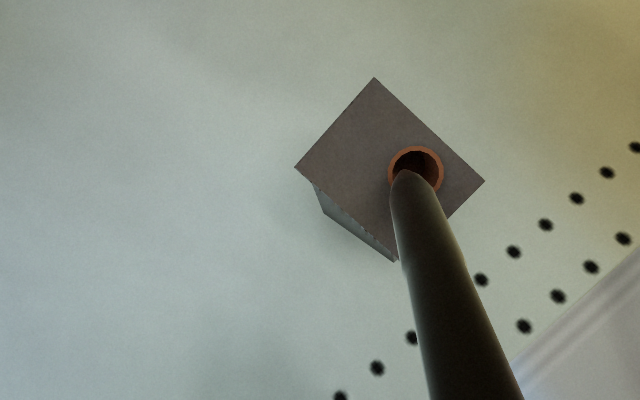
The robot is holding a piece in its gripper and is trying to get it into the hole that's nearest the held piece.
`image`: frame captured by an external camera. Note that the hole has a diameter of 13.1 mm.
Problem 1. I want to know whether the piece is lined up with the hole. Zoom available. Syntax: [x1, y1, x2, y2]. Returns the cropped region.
[340, 120, 460, 240]
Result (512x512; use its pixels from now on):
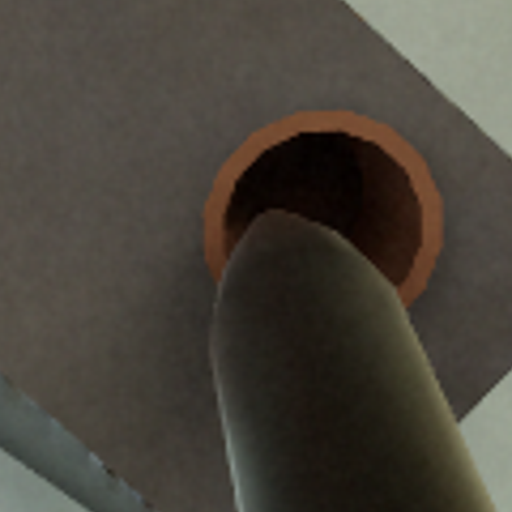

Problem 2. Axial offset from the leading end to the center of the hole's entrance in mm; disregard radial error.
Can't tell exactly from nearly end-on: roughly 0 to 8 mm. A side view would help.

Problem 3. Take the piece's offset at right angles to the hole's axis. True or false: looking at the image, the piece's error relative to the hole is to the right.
False

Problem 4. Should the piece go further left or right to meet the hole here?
right
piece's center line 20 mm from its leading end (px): x=314, y=353
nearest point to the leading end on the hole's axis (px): x=329, y=235

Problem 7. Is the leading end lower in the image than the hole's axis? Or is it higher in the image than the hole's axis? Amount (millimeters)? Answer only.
0.2 mm higher
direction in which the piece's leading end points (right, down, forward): [0.06, -0.39, 0.92]
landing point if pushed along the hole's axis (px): x=268, y=226
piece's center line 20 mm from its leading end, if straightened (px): x=324, y=280

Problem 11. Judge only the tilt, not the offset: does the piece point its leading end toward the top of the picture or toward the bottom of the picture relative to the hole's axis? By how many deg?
12° up

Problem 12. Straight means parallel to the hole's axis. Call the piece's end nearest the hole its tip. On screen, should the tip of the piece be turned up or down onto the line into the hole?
down
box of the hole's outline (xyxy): [223, 131, 421, 325]
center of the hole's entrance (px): x=322, y=229
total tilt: 12°
